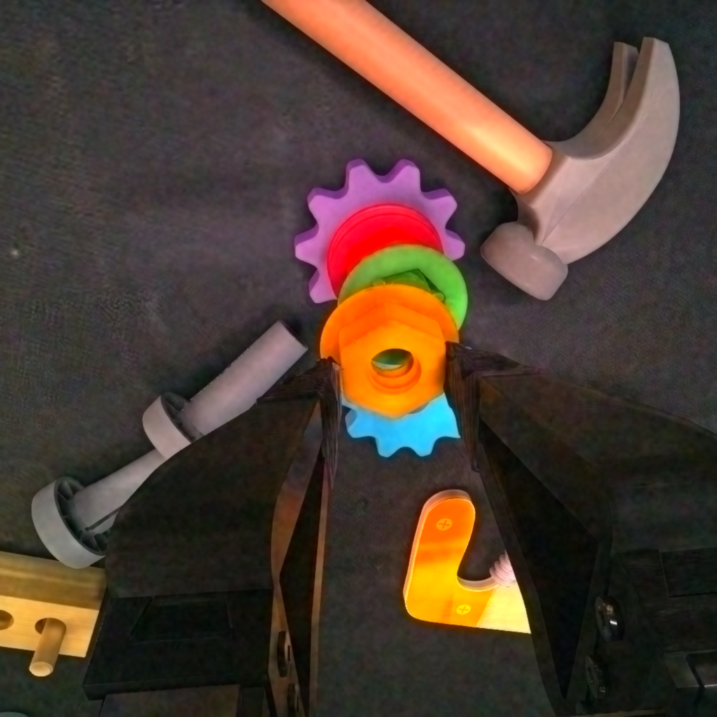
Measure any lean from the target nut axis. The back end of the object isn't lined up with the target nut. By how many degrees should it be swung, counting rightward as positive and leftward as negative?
+4.4°
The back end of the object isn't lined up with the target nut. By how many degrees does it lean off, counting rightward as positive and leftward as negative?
-4.4°
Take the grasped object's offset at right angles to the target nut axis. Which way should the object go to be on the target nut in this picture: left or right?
right
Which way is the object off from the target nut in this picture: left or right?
left
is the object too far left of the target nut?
yes
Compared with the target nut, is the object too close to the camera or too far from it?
Too far
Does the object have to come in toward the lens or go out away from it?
in
